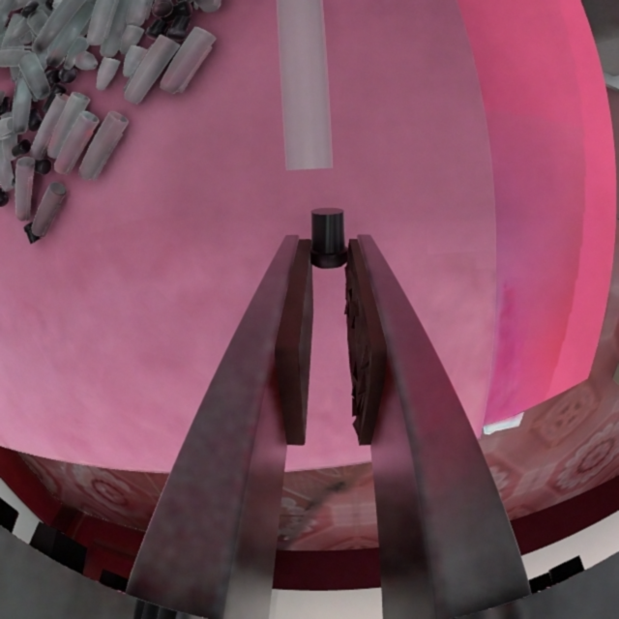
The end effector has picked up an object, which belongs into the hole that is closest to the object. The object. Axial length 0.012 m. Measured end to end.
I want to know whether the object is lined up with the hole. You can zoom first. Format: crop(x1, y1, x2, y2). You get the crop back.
crop(210, 130, 380, 300)
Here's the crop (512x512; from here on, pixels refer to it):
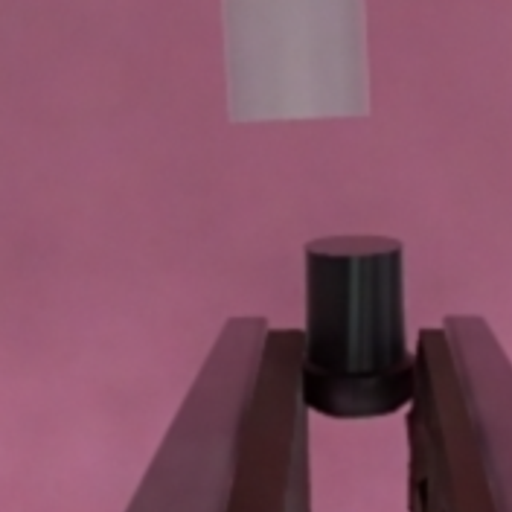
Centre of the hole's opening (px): [299, 118]
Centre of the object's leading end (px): [353, 244]
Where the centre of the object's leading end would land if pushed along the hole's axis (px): [347, 116]
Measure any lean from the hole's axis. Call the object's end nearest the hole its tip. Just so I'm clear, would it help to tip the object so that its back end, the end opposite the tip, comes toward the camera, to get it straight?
Yes
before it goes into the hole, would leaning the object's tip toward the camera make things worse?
yes
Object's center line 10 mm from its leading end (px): [356, 377]
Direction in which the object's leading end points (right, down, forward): [-0.05, -0.87, -0.50]
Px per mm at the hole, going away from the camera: 0.4
